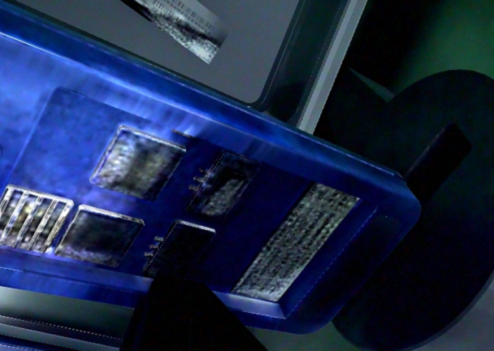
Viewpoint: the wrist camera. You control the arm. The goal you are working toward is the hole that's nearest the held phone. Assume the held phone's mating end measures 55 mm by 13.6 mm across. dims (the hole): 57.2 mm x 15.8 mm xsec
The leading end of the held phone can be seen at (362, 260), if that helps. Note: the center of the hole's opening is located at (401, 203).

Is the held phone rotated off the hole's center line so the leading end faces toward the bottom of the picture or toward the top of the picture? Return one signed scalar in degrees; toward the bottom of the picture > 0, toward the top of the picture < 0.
-3

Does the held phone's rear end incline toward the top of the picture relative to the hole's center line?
no

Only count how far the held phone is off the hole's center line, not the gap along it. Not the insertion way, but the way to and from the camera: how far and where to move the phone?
6.4 mm farther from the camera

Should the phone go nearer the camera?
No

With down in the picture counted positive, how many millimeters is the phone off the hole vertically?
19.8 mm

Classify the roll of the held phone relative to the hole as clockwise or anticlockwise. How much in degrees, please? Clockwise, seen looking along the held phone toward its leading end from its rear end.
1 deg anticlockwise

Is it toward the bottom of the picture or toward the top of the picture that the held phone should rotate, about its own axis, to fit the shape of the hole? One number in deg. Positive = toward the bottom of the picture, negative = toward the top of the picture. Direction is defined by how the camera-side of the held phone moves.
+1

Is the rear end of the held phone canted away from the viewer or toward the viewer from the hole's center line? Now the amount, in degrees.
9 deg toward

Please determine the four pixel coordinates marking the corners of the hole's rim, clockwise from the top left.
(450, 118), (473, 145), (355, 285), (342, 251)

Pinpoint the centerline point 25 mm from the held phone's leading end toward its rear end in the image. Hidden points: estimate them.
(296, 241)

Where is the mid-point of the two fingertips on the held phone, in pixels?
(171, 293)

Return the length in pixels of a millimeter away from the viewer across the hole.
2.0

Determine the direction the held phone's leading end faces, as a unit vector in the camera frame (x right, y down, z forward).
[0.76, 0.28, 0.58]

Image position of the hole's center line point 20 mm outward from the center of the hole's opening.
(350, 181)

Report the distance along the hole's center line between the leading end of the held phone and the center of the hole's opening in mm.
10.1 mm

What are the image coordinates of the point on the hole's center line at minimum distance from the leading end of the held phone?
(376, 192)

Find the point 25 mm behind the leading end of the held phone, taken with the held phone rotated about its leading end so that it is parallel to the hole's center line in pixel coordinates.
(290, 233)

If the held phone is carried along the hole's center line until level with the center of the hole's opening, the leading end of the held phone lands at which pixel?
(389, 270)
